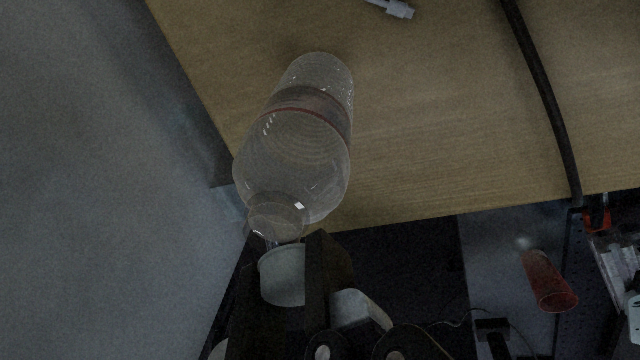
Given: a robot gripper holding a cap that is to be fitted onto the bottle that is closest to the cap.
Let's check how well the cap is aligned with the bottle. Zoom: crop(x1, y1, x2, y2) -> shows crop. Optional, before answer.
crop(220, 180, 400, 360)
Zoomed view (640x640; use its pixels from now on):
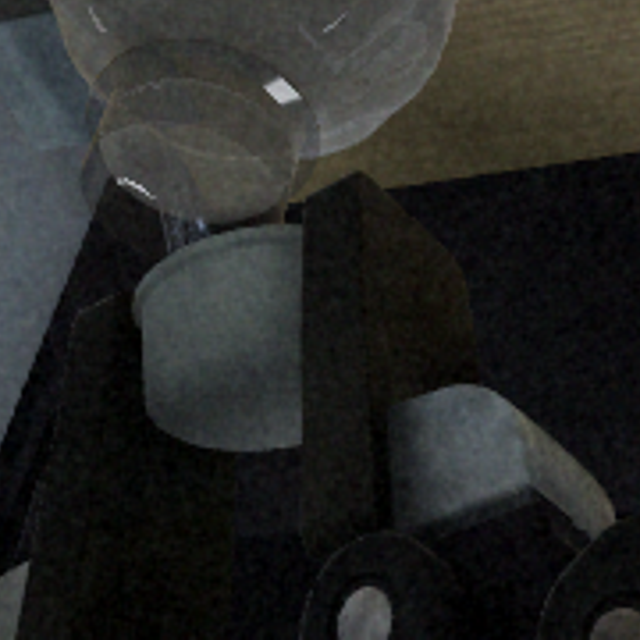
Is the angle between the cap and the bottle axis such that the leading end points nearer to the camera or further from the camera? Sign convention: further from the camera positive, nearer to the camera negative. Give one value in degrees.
-6
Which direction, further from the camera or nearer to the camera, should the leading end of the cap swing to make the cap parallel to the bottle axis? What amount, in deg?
6° further
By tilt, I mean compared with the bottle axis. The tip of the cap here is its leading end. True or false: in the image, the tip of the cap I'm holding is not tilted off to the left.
False
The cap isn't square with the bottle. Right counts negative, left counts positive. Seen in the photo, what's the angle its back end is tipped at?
-16°
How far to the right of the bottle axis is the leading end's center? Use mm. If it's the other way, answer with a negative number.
12.2
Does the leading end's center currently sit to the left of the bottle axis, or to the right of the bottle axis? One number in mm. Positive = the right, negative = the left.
12.2
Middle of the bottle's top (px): (196, 154)
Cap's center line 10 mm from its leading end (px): (273, 381)
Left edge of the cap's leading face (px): (133, 295)
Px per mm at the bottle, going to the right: 7.9
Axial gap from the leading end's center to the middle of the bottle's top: 20.0 mm
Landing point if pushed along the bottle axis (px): (293, 165)
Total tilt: 17°
